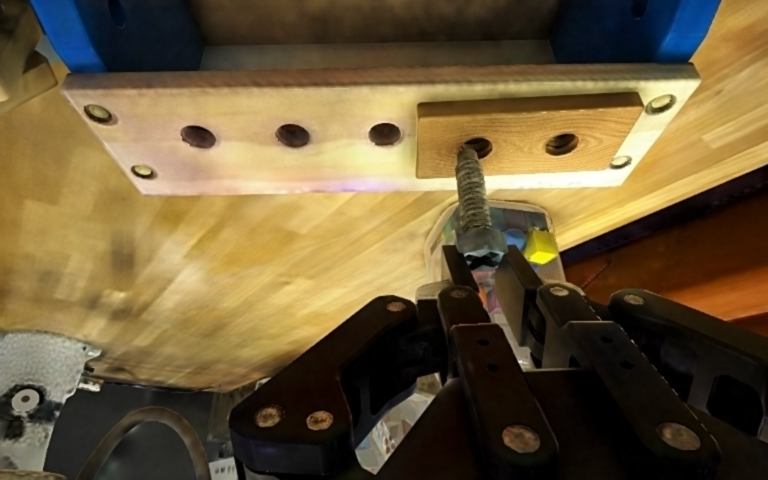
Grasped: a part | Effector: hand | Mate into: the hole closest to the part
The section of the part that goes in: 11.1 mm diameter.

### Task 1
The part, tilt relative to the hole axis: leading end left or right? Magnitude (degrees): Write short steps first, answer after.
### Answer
Leading end at [466, 154]
50 mm back along its center line: [480, 259]
If it were straight, that would be at [482, 259]
The difference has a component of 1.8 px left
At about 2.76 px/mm, that's 1.8 / 2.76 = 0.7 mm
Its rear end leans asin(0.7 / 50) = 1° that way, so its leading end points right
=> right, 1°
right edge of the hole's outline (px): [492, 146]
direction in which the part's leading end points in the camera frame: [-0.01, -0.87, 0.49]
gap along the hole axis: 1.9 mm
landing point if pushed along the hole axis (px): [466, 150]
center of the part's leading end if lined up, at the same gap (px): [476, 153]
